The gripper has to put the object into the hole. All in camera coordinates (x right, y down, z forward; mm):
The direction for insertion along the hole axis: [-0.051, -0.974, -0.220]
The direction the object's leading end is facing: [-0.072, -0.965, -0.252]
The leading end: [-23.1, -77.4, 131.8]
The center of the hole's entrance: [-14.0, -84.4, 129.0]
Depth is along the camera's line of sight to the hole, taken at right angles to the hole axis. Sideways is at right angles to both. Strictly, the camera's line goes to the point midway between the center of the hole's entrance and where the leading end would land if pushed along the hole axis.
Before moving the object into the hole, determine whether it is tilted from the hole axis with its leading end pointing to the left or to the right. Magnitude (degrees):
Left, 1°
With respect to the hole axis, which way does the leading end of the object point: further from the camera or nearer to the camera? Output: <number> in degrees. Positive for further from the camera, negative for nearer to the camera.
-2
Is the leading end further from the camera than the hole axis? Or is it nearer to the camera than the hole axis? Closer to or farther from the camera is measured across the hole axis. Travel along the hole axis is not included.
Further
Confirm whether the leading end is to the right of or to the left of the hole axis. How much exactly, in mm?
Left, 9.3 mm
